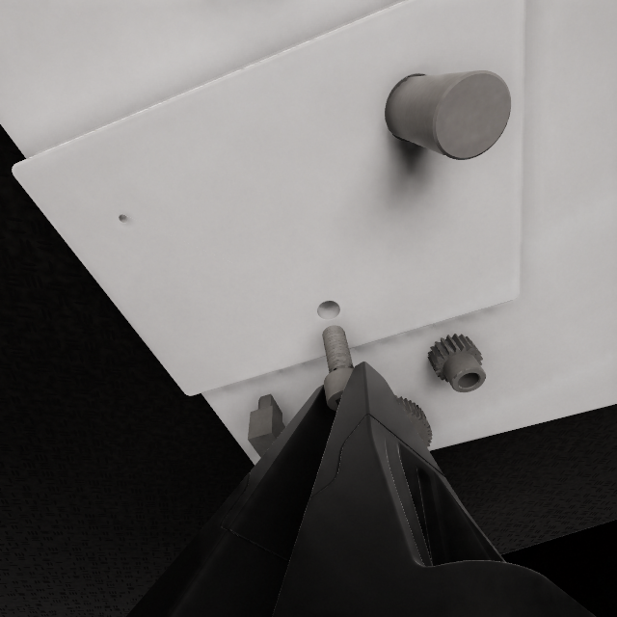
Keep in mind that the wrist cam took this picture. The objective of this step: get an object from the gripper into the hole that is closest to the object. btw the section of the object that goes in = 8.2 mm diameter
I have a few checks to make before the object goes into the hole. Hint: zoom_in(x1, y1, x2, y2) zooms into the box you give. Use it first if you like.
zoom_in(270, 300, 390, 420)
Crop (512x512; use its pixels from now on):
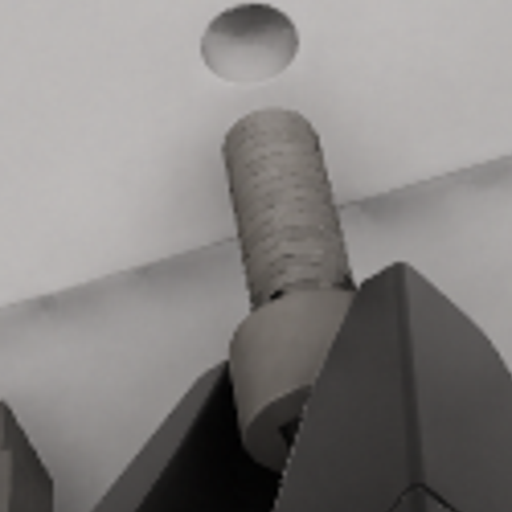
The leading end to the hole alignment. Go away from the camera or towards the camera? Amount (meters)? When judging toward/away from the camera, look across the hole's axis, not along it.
0.000 m
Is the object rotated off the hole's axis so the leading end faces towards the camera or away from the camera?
towards
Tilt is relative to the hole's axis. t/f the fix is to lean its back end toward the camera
true
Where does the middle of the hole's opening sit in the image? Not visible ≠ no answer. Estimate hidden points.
[249, 45]
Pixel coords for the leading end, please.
[269, 141]
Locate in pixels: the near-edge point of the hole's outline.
[241, 6]
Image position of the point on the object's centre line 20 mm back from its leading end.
[311, 335]
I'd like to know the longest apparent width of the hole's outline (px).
96 px
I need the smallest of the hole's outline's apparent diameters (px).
78 px
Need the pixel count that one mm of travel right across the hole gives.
10.7
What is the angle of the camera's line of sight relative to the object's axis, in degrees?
48°
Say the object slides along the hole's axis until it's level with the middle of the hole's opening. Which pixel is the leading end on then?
[249, 46]
